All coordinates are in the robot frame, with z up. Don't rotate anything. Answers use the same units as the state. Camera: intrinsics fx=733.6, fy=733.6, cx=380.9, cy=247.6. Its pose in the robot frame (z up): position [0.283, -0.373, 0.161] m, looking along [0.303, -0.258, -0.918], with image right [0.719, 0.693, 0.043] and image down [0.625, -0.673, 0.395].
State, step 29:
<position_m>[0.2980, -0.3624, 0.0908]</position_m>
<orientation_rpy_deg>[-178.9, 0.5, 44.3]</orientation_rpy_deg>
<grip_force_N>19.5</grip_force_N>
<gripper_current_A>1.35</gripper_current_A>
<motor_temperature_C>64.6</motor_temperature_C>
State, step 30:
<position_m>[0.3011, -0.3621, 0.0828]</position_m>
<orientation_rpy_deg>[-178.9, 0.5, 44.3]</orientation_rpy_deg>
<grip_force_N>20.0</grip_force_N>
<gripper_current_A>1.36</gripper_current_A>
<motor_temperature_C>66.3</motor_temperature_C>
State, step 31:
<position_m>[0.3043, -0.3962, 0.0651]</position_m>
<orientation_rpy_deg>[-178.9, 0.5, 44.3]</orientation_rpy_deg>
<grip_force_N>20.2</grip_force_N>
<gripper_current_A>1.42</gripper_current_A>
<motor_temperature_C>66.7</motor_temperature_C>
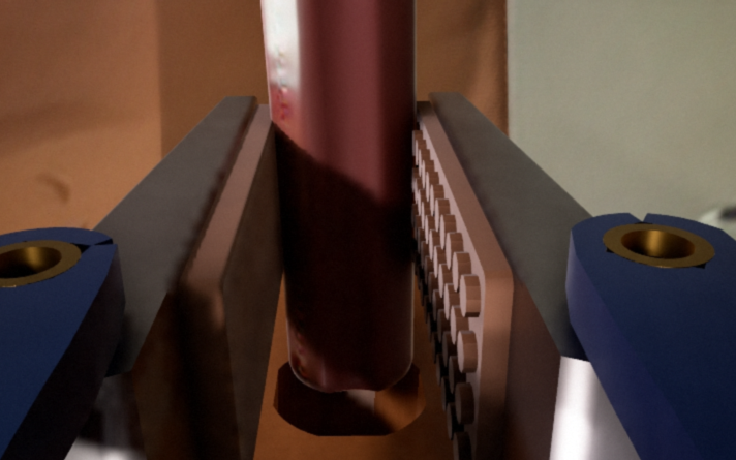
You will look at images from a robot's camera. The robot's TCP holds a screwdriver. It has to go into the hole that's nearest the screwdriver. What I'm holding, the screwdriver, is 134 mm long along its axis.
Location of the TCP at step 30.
[0.3011, -0.3621, 0.0828]
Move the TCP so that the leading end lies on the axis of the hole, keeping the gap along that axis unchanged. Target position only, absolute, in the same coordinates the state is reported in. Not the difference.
[0.3041, -0.3964, 0.0705]
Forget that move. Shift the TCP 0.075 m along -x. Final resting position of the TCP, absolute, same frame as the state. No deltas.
[0.2293, -0.3962, 0.0651]
